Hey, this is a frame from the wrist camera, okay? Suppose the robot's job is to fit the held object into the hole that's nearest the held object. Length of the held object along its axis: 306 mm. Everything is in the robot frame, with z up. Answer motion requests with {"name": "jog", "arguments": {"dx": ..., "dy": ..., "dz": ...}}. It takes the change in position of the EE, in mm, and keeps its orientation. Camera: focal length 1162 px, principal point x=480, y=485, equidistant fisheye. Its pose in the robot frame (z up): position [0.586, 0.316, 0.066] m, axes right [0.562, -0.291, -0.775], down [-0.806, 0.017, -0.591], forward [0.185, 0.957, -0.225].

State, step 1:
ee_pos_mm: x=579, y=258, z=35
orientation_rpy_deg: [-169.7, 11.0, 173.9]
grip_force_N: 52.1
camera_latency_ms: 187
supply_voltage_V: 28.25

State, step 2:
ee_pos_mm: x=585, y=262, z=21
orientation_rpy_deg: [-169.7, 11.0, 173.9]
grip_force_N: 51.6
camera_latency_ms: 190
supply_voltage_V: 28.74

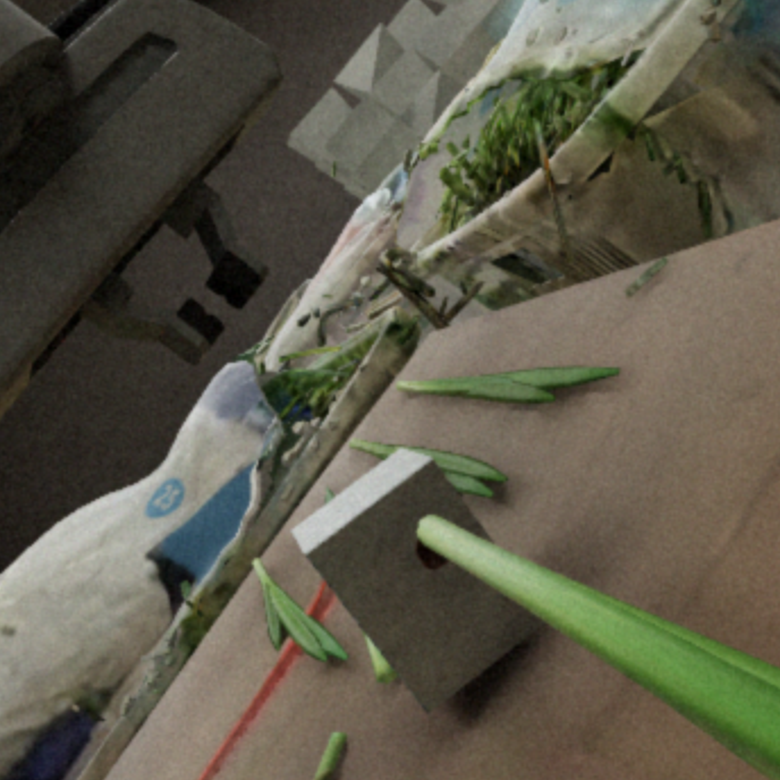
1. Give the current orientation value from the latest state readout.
[-169.7, 11.0, 173.9]
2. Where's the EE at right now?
x=585, y=262, z=21
